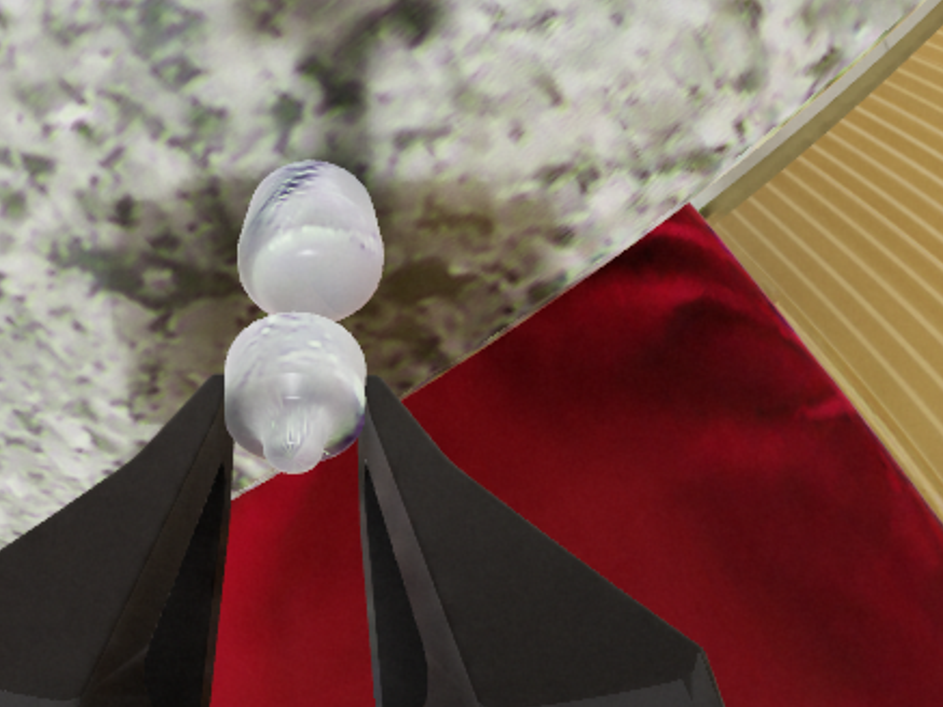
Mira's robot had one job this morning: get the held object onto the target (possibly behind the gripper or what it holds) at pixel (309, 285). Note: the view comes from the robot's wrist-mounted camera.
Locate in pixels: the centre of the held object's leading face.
(295, 364)
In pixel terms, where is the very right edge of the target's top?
(355, 286)
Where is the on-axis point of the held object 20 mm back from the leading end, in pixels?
(293, 453)
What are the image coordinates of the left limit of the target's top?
(264, 283)
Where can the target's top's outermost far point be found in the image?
(308, 322)
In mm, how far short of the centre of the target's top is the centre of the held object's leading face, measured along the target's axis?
21.9 mm
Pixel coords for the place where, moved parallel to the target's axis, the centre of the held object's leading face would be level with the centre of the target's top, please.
(299, 293)
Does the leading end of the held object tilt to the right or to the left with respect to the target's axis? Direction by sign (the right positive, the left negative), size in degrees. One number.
-1
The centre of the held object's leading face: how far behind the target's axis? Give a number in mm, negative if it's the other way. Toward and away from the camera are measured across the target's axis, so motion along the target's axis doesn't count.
+1.9
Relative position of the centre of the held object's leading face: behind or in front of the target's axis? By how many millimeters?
Behind, 1.9 mm
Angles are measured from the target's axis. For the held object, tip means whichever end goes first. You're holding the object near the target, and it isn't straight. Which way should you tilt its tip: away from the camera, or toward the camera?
away
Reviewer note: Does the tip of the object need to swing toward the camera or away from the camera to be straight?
The tip needs to swing 2° away from the camera.
